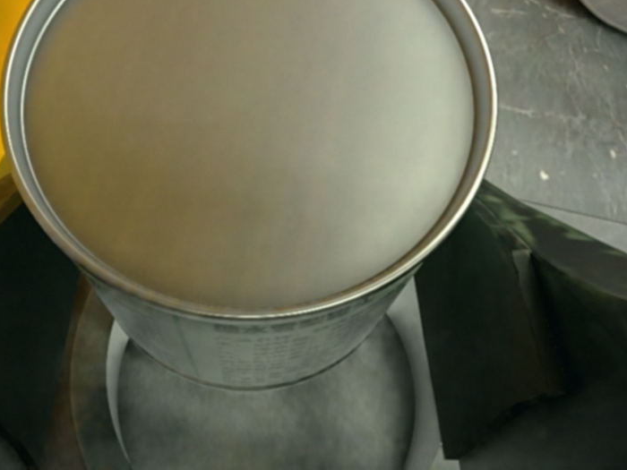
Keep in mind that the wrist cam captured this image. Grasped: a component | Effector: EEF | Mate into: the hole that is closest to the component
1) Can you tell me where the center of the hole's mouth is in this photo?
(280, 357)

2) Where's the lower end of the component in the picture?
(248, 230)

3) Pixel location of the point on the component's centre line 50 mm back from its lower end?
(249, 122)

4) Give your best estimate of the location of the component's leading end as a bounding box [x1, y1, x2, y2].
[95, 99, 401, 391]

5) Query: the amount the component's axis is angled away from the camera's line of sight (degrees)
19°

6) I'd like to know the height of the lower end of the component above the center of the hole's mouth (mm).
6.9 mm

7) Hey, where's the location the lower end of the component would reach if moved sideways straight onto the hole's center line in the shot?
(284, 349)

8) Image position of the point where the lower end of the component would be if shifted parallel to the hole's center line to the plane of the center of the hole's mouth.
(246, 243)

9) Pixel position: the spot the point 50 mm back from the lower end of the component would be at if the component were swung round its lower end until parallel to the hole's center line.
(273, 103)

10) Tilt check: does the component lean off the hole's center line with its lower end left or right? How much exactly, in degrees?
Right, 3°

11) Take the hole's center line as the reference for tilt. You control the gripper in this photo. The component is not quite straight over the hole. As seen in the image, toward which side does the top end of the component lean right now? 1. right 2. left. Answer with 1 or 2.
2

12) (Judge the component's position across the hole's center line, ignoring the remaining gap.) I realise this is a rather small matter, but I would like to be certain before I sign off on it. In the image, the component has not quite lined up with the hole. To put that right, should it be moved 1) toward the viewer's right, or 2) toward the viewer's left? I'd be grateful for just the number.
1

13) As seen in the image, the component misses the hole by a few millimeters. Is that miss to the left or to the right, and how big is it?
To the left, 13.9 mm

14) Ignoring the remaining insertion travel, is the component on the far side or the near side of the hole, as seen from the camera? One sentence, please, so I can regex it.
It is on the far side.

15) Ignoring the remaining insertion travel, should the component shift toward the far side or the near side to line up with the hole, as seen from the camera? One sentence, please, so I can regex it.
It should shift toward the near side.

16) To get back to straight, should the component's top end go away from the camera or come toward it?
Away

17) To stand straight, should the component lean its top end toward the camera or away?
away
